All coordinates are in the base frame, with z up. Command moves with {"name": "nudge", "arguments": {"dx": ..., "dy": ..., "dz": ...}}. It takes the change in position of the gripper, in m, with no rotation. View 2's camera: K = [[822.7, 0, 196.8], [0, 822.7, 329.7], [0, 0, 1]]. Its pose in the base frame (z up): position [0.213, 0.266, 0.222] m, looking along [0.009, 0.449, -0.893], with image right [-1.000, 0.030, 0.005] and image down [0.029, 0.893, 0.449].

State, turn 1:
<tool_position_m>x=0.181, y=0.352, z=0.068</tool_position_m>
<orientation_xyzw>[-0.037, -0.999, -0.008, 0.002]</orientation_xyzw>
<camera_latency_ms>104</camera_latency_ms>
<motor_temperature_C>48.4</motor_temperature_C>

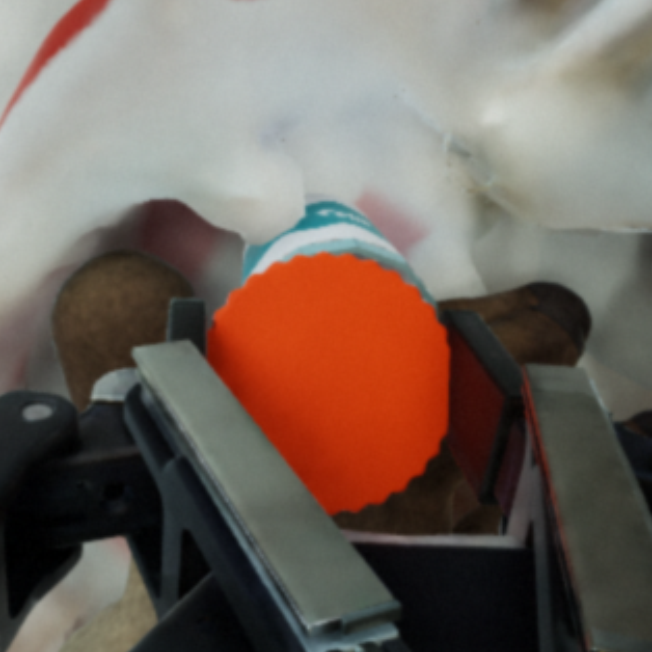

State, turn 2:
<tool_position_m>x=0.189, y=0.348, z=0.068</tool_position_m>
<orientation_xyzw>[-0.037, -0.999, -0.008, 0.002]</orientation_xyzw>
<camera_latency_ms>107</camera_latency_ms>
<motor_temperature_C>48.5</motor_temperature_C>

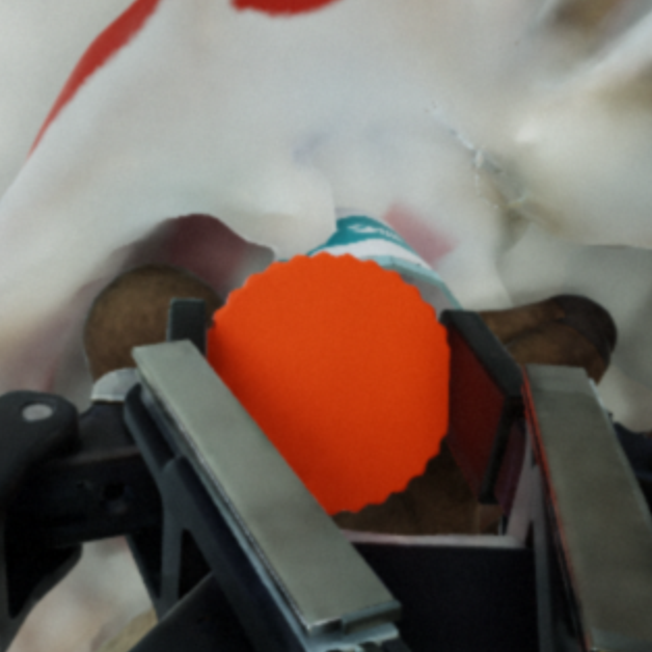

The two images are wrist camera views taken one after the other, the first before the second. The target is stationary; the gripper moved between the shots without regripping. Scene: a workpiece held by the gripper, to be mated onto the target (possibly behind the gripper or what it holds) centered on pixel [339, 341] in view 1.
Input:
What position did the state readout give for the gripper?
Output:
x=0.189, y=0.348, z=0.068

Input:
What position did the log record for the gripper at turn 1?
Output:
x=0.181, y=0.352, z=0.068
